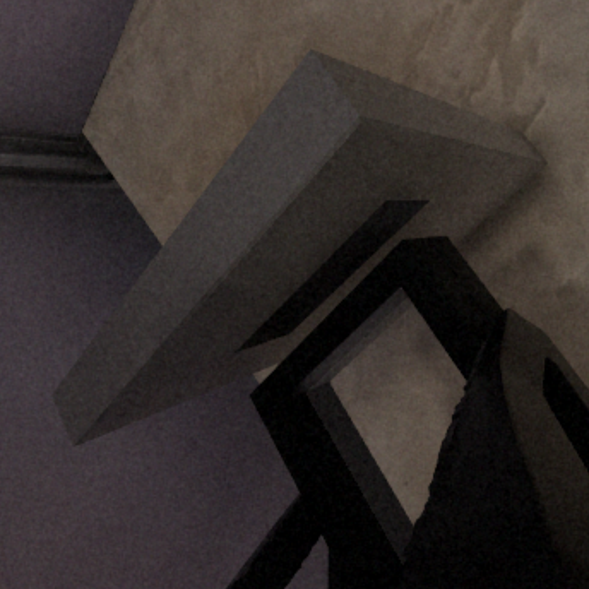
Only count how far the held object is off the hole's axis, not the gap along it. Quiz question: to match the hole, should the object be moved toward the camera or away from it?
Away from it
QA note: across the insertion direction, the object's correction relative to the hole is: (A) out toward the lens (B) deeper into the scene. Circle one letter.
B
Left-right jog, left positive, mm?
-2.1 mm
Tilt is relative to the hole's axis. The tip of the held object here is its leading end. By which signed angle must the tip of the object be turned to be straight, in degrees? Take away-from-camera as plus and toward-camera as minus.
-3°
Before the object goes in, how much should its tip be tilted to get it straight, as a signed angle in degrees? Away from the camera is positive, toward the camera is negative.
-3°
